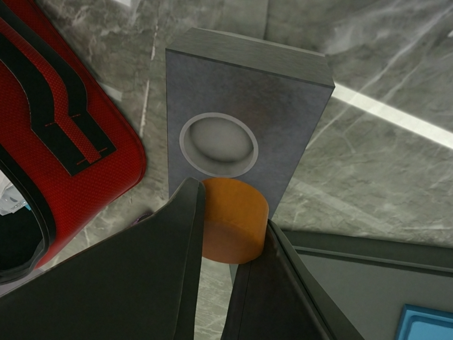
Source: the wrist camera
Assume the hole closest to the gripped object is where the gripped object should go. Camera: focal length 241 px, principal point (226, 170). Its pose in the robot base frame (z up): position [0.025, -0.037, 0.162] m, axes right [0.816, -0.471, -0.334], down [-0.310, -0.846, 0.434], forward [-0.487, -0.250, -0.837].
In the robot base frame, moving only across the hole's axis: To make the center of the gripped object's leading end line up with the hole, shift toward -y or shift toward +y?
+y
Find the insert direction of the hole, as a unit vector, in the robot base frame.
[0.00, 0.29, -0.96]
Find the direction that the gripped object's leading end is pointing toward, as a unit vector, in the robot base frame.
[0.05, 0.30, -0.95]
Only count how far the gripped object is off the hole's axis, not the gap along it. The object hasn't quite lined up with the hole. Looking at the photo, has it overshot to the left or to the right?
It has overshot to the right.
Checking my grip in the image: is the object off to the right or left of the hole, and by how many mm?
Right, 10 mm
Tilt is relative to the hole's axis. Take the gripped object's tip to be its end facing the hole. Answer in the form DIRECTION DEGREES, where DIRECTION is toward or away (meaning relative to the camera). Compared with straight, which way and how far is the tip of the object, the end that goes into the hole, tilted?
toward 3
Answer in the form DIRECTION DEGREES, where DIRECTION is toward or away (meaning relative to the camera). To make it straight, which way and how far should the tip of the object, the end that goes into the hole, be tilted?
away 3
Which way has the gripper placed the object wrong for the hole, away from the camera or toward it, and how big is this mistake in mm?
Away from the camera, 1 mm.
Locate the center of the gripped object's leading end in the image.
(228, 205)
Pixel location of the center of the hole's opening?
(218, 148)
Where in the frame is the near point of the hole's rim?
(225, 118)
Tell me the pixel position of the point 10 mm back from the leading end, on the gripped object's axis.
(222, 229)
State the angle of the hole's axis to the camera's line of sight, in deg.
39°
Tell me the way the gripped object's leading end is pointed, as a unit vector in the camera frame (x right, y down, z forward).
[0.22, -0.68, 0.69]
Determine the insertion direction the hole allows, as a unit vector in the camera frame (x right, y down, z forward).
[0.18, -0.66, 0.73]
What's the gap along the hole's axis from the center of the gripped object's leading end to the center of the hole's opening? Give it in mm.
27 mm
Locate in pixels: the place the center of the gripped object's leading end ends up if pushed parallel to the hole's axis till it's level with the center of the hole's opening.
(239, 157)
